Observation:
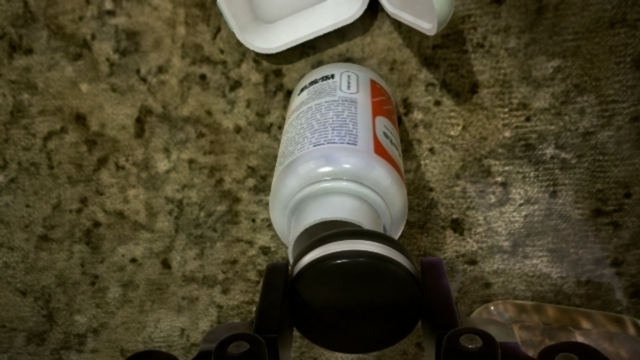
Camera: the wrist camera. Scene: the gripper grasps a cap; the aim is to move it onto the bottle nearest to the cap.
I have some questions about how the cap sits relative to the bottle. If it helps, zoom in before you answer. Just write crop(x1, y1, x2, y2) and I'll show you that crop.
crop(270, 130, 500, 360)
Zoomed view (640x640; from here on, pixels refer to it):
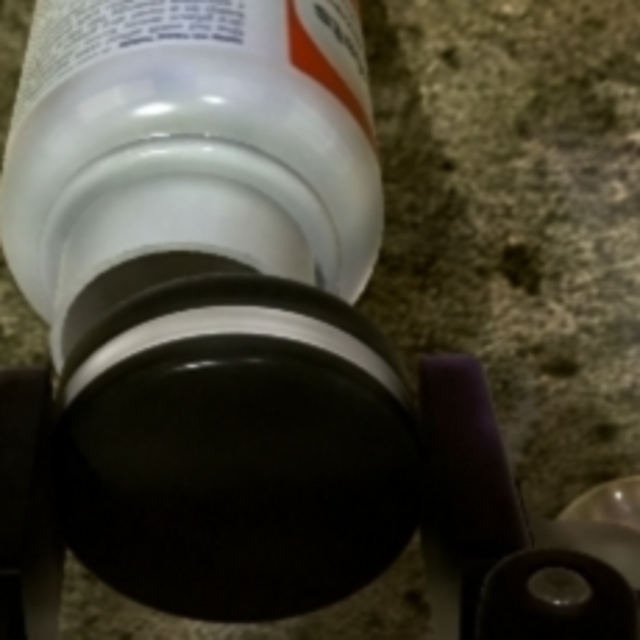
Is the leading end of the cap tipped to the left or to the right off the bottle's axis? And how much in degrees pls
left, 1°
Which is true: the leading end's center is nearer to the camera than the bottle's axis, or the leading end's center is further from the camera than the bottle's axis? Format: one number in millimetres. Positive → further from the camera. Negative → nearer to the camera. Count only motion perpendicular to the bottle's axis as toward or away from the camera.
0
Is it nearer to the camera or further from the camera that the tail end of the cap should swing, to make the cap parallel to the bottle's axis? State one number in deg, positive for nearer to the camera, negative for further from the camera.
0
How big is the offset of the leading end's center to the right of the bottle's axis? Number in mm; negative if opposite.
6
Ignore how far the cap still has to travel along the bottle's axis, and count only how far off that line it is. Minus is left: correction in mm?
-6 mm
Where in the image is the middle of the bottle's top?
(183, 348)
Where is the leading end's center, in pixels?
(233, 409)
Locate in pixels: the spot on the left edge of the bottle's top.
(48, 345)
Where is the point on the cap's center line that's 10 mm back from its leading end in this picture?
(234, 474)
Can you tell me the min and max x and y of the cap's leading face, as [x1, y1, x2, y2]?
[56, 269, 413, 532]
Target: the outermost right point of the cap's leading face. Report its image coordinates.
(413, 412)
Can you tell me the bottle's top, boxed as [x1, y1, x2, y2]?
[51, 243, 317, 444]
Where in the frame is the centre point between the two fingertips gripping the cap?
(234, 433)
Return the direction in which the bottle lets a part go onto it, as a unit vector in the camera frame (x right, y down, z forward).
[0.05, -0.56, 0.83]
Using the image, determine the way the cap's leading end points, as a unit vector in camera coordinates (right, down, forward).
[0.04, -0.56, 0.83]
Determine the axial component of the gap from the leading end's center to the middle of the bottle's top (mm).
10 mm
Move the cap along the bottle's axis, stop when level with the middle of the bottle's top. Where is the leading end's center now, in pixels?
(233, 347)
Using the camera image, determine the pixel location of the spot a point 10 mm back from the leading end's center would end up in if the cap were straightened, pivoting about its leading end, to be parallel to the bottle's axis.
(233, 475)
